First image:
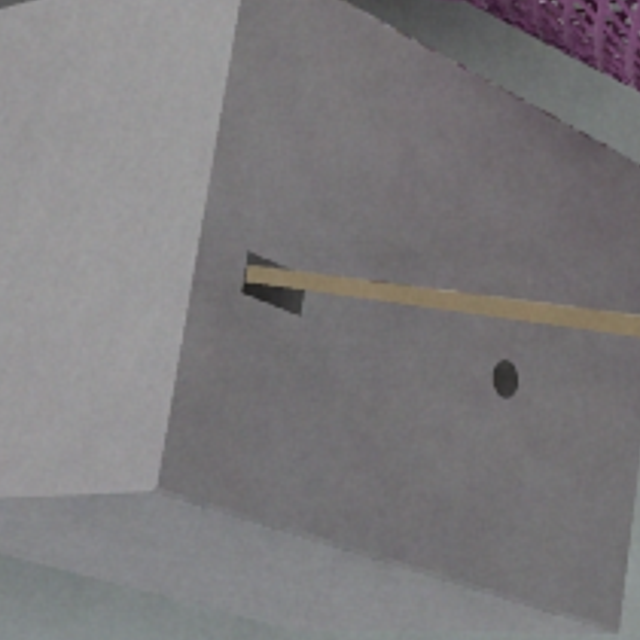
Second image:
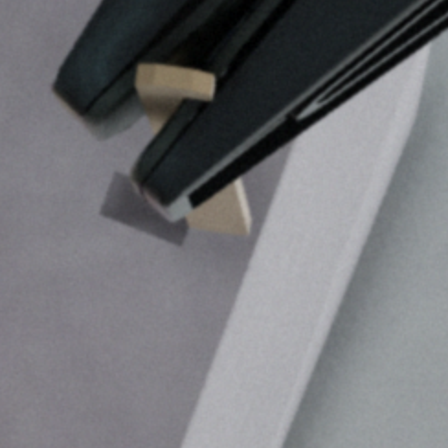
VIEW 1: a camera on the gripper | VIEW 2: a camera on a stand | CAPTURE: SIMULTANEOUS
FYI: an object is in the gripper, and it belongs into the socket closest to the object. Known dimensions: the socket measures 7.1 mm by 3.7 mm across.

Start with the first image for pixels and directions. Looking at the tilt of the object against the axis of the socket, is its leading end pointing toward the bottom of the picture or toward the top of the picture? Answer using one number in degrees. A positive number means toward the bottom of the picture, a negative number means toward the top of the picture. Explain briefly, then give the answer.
Leading end at (260, 274)
30 mm back along its center line: (493, 305)
If it were straight, that would be at (537, 238)
The difference has a component of 60.8 px toward the bottom of the picture
At about 13.57 px/mm, that's 60.8 / 13.57 = 4.5 mm
Its tail end leans asin(4.5 / 30) = 9° that way, so its leading end points toward the top of the picture
Answer: -9

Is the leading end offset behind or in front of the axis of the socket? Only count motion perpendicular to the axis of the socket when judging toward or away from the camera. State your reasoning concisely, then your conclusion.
The first image: leading end at (260, 274), socket at (274, 284)
The second image: leading end at (220, 224), socket at (148, 208)
Let g be the gap along the axis, d the offset away from the first image's camera, and s the offset downward in the first image
s ≈ -1.0 mm
In the first image it looks -1.1 mm out along the axis: 0.69 g + 0.72 d = -1.1
In the second image it looks -4.9 mm out along the axis: 0.21 g + 0.93 d - 0.29 s = -4.9
Solving: g = 5.5 mm, d = -6.8 mm
Answer: in front

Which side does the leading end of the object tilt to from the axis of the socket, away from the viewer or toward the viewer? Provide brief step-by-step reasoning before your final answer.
Leading end at (260, 274)
30 mm back along its center line: (493, 305)
If it were straight, that would be at (537, 238)
The difference has a component of 44.4 px toward the viewer
At about 8.78 px/mm, that's 44.4 / 8.78 = 5.1 mm
Its tail end leans asin(5.1 / 30) = 10° that way, so its leading end points away from the viewer
Answer: away

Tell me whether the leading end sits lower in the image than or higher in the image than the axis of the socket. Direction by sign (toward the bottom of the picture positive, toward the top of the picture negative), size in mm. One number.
-1.0

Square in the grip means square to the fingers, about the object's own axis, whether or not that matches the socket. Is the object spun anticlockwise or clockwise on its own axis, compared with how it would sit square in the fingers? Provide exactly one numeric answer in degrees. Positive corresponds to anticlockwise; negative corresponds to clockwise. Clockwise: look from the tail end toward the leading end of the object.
35

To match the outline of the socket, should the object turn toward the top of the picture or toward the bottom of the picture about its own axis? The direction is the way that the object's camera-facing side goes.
up

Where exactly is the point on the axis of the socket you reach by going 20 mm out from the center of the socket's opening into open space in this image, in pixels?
(445, 262)

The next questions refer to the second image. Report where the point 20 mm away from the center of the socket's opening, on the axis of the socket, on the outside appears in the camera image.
(95, 226)

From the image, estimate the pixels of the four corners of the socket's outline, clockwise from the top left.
(115, 170), (197, 202), (181, 247), (98, 214)

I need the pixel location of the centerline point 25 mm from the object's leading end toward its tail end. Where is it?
(211, 196)

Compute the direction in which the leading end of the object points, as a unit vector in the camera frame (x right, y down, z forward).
[0.08, 0.12, 0.99]

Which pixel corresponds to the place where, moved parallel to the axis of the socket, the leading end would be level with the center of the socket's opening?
(234, 219)

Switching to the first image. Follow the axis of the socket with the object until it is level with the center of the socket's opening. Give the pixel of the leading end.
(214, 280)
